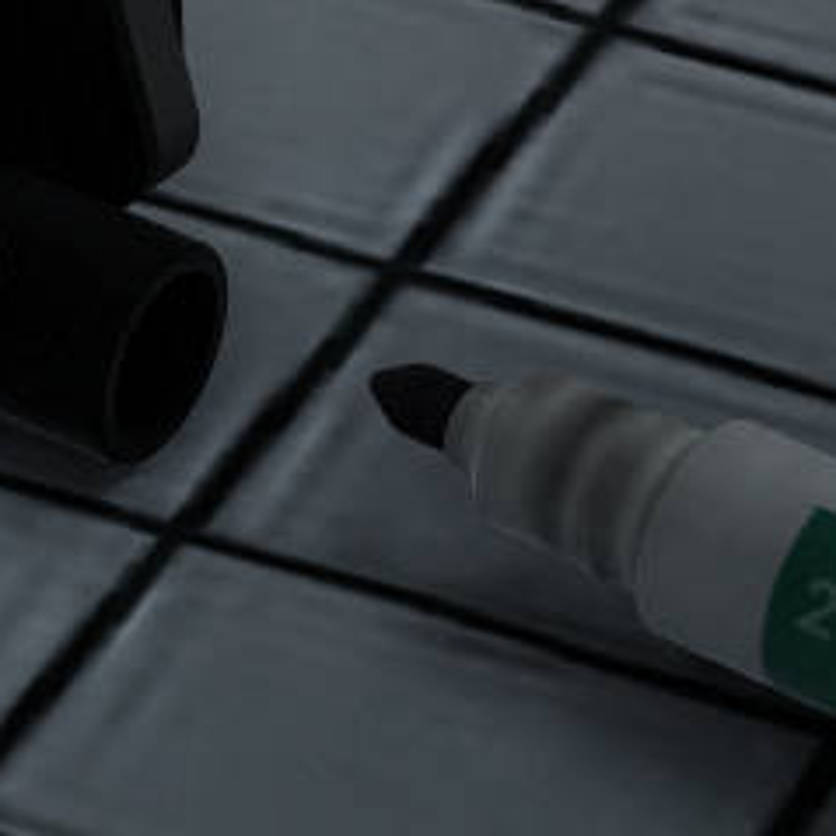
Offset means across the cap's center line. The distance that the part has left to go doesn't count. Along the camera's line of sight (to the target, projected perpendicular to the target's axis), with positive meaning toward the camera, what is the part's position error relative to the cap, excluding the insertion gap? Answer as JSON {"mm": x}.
{"mm": -2.1}
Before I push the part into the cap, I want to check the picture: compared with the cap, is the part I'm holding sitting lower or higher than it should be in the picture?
higher
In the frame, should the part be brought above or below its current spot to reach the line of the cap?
Below
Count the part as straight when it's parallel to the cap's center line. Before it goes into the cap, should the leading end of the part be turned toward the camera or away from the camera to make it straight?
toward
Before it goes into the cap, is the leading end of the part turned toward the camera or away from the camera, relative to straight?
away
